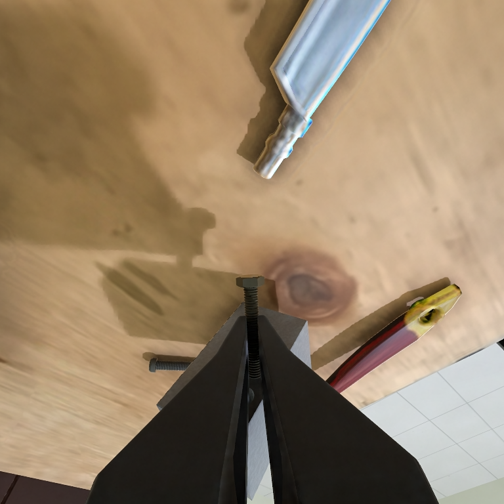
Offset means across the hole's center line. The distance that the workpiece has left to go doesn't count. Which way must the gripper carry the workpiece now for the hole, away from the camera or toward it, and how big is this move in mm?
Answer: Toward the camera, 5.4 mm.

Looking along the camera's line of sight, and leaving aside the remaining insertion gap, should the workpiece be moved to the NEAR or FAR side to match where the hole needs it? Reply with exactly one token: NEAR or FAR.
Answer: NEAR

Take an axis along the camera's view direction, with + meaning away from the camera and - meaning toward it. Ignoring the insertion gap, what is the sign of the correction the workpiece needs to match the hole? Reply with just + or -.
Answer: -

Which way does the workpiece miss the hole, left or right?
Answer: right

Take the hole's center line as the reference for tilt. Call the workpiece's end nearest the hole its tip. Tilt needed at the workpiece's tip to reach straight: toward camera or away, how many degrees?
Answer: Away, 27°

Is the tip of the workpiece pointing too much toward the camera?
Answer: Yes

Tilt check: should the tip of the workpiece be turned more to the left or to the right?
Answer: right
